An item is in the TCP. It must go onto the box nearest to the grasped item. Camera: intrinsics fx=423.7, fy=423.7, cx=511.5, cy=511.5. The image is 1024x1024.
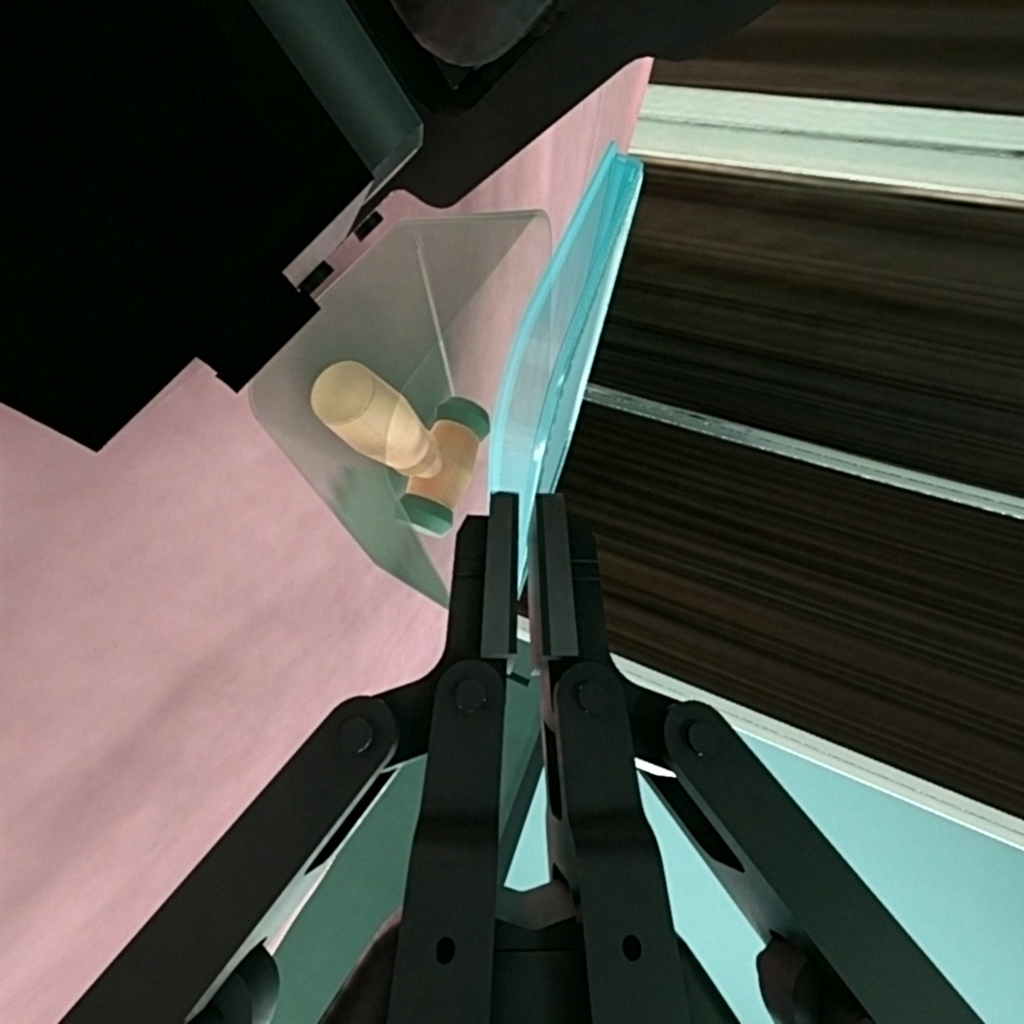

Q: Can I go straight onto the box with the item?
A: No. Swing the item's back end 8.3° toward the viewer, pivoting on its leading end. Turn it 2.1° anticlockwise, as seen from its back end. Move the item 13.8 mm toward the bottom of the picture. Then push it straight on.
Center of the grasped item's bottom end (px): (539, 425)
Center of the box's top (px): (498, 452)
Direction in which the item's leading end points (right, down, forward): [-0.95, -0.29, 0.11]
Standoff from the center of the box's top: 12.3 mm
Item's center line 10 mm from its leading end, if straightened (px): (564, 432)
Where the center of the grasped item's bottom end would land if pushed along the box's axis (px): (508, 416)
